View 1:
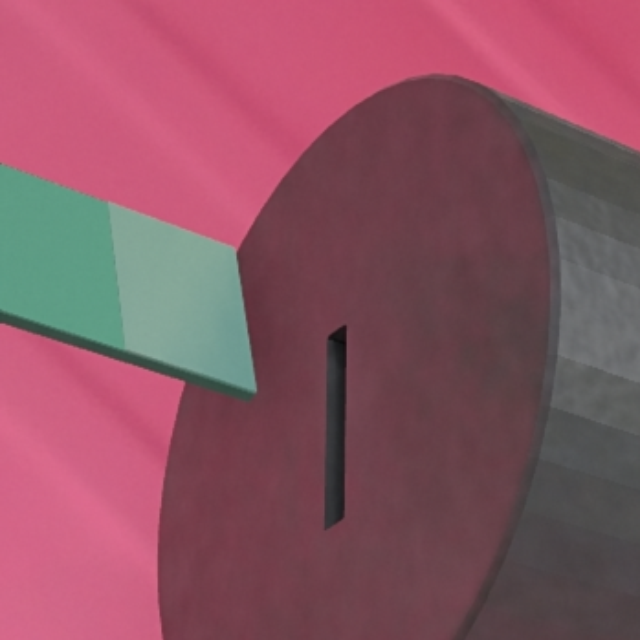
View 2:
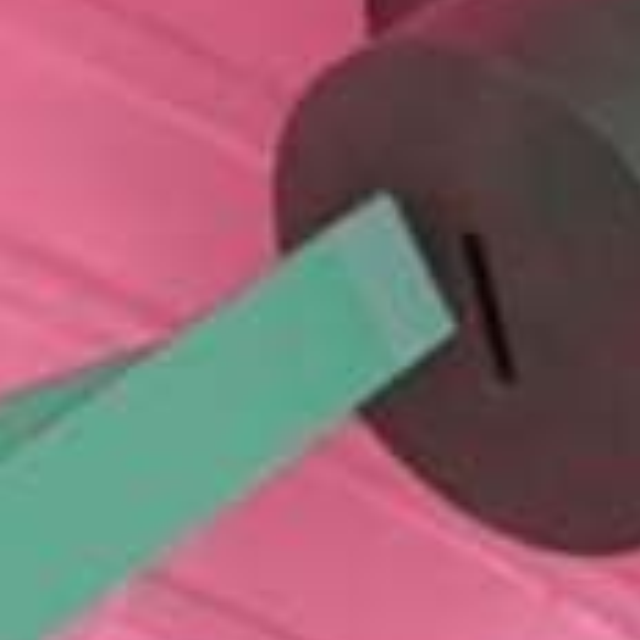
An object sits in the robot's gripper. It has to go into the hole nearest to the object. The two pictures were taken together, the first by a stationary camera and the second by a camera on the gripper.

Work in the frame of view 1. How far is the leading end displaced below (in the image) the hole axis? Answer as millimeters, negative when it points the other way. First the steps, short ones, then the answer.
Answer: Leading end at (241, 322), hole at (335, 425)
Gap along the axis ≈ 8.4 mm
Pushed straight in, it lands at (321, 348)
Its miss has a component of 69.3 px up in the image
Scale that way ≈ 10.56 px/mm
Offset = 69.3 / 10.56 = 6.6 mm
=> -6.6

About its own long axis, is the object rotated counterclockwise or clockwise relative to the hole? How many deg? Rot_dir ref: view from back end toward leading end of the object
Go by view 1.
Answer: 16° counterclockwise

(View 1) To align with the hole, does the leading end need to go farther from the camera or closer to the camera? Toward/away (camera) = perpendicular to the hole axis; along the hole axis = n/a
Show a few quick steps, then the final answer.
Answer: View 1: leading end at (241, 322), hole at (335, 425)
View 2: leading end at (417, 261), hole at (489, 308)
Let g be the gap along the axis, d the offset away from view 1's camera, and s the offset downward in view 1
s ≈ -6.6 mm
In view 1 it looks 10.8 mm out along the axis: 0.89 g + 0.47 d + 0.01 s = 10.8
In view 2 it looks -9.3 mm across the axis (down is positive): -0.9 d + 0.43 s = -9.3
Solving: g = 8.4 mm, d = 7.2 mm
=> Closer

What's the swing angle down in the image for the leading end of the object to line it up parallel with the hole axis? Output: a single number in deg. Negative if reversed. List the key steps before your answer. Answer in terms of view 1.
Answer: Leading end at (241, 322)
10 mm back along its center line: (143, 289)
If it were straight, that would be at (142, 290)
The difference has a component of 1.7 px up in the image
At about 11.02 px/mm, that's 1.7 / 11.02 = 0.2 mm
Its back end leans asin(0.2 / 10) = 1° that way, so its leading end points down in the image
=> -1
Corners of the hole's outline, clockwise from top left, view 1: (327, 336), (346, 322), (344, 518), (324, 531)
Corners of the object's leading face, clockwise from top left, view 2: (378, 194), (387, 192), (455, 329), (446, 331)
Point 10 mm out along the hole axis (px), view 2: (448, 340)
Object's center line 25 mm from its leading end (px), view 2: (305, 343)
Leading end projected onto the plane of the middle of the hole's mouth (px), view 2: (453, 236)
